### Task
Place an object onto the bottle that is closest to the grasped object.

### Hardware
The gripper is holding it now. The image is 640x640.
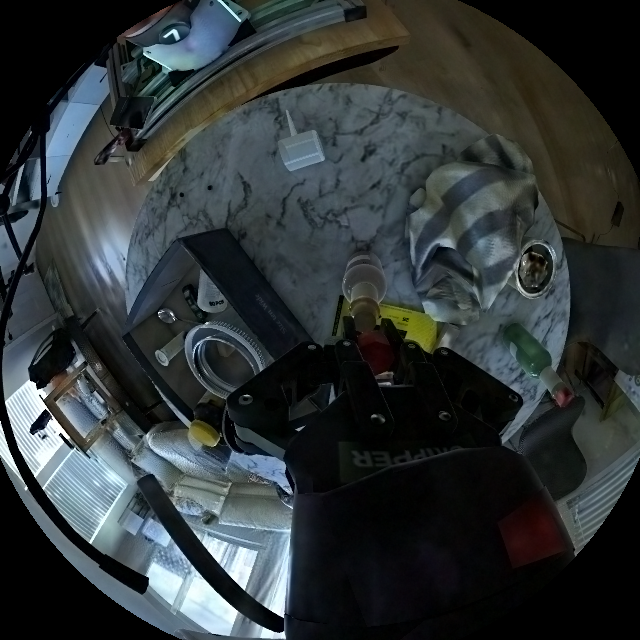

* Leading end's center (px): (370, 347)
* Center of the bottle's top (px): (364, 322)
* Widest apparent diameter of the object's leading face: 37 px
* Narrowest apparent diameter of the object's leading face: 32 px
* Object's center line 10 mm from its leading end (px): (373, 355)
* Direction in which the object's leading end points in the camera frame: [0.01, -0.38, 0.92]
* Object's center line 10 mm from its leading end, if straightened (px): (370, 356)
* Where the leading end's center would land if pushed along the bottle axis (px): (370, 323)
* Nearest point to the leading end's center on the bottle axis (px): (363, 346)
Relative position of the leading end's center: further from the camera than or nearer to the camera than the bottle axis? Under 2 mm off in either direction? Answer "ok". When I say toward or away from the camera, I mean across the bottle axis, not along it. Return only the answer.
ok
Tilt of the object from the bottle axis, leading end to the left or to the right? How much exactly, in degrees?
9° left
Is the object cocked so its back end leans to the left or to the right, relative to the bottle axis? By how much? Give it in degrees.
9° right
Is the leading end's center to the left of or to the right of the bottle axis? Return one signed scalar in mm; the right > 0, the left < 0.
4.4
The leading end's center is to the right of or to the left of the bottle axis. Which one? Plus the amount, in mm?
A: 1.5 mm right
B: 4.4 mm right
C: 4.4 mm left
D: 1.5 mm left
B
